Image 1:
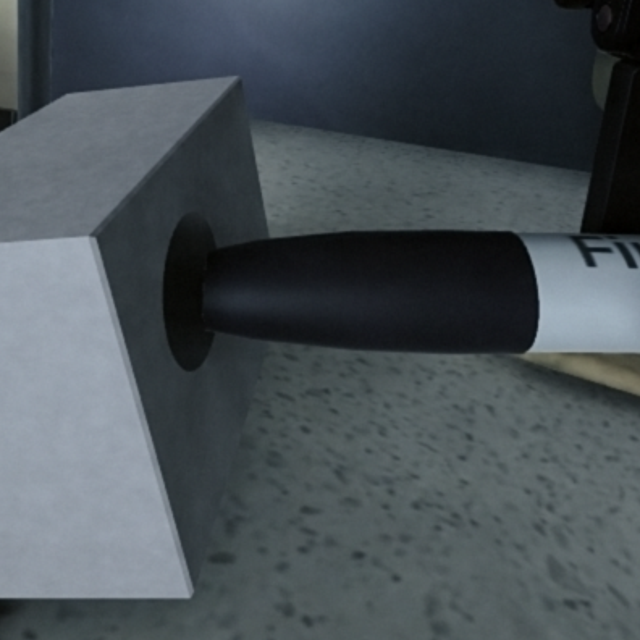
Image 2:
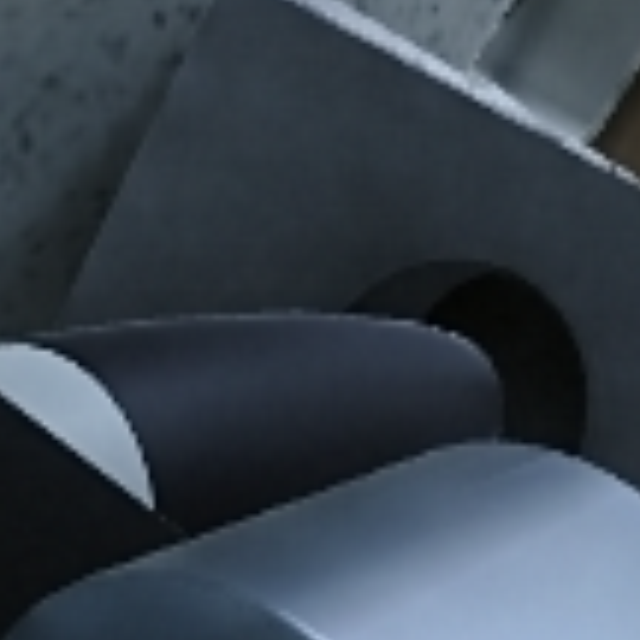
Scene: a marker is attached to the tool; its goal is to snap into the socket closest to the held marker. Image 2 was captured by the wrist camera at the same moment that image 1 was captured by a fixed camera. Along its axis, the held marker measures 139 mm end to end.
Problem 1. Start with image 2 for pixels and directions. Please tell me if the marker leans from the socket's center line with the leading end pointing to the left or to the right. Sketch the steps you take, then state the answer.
Leading end at (437, 410)
30 mm back along its center line: (236, 468)
If it were straight, that would be at (336, 443)
The difference has a component of 105.0 px to the left
At about 14.17 px/mm, that's 105.0 / 14.17 = 7.4 mm
Its rear end leans asin(7.4 / 30) = 14° that way, so its leading end points to the right
Final answer: right
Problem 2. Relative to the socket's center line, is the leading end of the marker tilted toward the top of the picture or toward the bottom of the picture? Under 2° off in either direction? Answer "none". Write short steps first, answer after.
Leading end at (437, 410)
30 mm back along its center line: (236, 468)
If it were straight, that would be at (336, 443)
The difference has a component of 30.1 px toward the bottom of the picture
At about 14.86 px/mm, that's 30.1 / 14.86 = 2.0 mm
Its rear end leans asin(2.0 / 30) = 4° that way, so its leading end points toward the top of the picture
Final answer: up
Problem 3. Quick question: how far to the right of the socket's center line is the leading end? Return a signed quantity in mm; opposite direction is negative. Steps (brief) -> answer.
Leading end at (437, 410), socket at (441, 413)
Gap along the axis ≈ 1.9 mm
Pushed straight in, it lands at (442, 408)
Its miss has a component of 1.2 px to the right
Scale that way ≈ 11.34 px/mm
Offset = 1.2 / 11.34 = 0.1 mm
Final answer: 0.1
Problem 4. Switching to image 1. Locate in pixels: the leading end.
(205, 289)
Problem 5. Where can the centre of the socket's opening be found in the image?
(194, 288)
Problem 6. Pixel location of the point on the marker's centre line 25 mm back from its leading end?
(359, 289)
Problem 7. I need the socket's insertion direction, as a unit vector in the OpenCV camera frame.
[-0.99, 0.09, 0.13]
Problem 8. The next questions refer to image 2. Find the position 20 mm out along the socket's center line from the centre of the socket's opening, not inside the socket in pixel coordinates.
(381, 433)
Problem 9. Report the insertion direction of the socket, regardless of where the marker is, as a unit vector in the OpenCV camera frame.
[0.30, -0.07, 0.95]
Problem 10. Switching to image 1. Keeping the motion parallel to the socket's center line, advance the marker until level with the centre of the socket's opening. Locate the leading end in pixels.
(194, 290)
